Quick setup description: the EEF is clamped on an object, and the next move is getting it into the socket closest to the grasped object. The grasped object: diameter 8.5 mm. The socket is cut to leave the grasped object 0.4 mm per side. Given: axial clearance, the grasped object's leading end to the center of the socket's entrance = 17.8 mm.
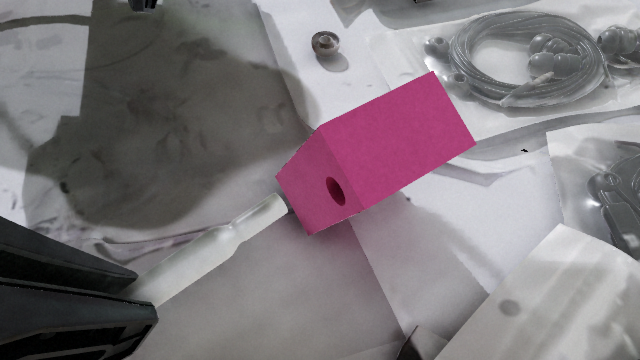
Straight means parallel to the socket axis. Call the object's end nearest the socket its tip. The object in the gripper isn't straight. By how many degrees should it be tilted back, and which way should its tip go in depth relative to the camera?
9°, tip away from the camera
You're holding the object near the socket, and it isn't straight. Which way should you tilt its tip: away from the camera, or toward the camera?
away
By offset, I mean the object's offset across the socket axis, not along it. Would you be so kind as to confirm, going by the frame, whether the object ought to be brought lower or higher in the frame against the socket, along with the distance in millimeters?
Lower, 4.4 mm
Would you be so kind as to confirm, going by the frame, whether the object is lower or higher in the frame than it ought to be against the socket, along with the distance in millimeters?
Higher, 4.4 mm
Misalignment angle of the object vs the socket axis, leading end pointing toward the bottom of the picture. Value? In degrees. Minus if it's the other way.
-5
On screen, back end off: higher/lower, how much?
Lower, 5°
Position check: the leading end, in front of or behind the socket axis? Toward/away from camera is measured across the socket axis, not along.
In front
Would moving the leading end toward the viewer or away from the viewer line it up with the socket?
Away
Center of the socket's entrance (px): [335, 191]
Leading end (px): [282, 201]
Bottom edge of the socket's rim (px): [343, 205]
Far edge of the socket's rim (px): [329, 194]
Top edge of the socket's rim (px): [327, 176]
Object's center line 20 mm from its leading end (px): [215, 246]
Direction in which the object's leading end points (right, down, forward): [0.81, -0.55, 0.23]
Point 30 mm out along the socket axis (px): [243, 242]
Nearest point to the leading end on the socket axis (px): [282, 220]
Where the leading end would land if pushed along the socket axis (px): [338, 171]
